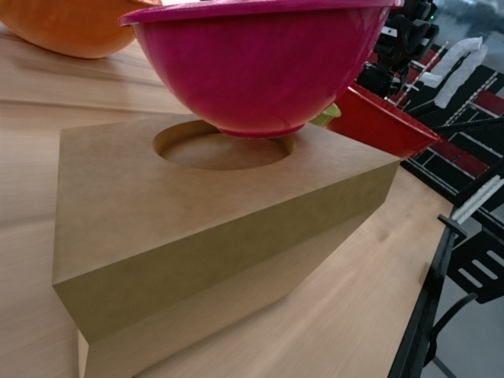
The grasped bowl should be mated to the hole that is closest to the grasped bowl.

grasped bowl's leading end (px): (260, 121)
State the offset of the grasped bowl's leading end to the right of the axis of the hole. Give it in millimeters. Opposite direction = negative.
18.7
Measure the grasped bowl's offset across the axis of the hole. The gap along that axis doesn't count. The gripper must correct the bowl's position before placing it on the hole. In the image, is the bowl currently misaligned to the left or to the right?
To the right
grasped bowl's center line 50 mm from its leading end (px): (257, 13)
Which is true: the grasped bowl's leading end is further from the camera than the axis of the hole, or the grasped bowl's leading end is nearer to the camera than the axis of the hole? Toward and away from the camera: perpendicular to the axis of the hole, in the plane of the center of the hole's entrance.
further
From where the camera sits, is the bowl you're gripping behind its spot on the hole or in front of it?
Behind
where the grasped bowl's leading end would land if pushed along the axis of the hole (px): (260, 128)
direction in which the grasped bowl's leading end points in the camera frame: [0.05, 0.83, 0.55]
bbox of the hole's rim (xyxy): [152, 118, 295, 170]
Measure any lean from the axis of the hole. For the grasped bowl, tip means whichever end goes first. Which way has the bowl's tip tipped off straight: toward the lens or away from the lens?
Away from the lens, by 2°.
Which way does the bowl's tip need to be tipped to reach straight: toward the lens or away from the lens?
Toward the lens, by 2°.
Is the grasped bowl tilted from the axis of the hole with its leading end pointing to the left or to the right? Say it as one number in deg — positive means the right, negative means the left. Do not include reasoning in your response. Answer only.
5
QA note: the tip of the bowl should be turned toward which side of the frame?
Left
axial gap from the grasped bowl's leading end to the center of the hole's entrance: 4.0 mm
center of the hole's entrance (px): (225, 138)
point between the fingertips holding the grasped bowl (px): (328, 54)
